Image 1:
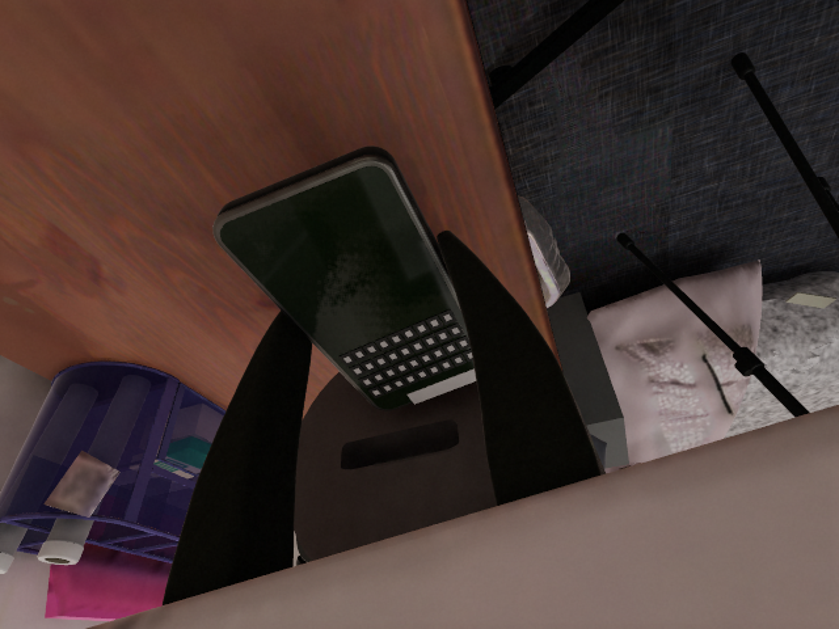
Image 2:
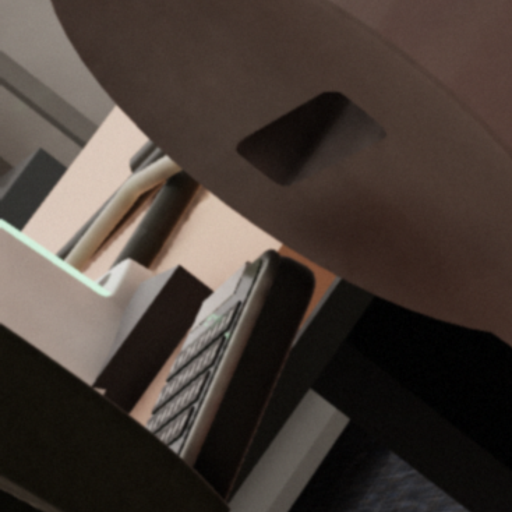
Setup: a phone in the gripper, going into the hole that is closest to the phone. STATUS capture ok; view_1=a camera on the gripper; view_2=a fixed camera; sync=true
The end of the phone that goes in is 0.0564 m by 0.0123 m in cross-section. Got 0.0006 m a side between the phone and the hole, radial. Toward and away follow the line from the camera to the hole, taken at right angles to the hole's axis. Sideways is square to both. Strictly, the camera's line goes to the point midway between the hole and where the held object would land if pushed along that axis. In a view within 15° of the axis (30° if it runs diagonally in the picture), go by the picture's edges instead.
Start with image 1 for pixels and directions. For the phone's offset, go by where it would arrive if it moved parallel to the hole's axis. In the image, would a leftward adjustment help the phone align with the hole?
Yes
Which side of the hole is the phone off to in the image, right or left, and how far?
Right, 30.6 mm
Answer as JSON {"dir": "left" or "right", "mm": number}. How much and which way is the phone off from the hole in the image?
{"dir": "right", "mm": 30.6}
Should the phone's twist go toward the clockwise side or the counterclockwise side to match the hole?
clockwise
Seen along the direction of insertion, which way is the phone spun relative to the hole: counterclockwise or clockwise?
It's spun counterclockwise.
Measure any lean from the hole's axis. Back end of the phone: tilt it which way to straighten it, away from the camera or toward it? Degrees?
Toward the camera, 11°
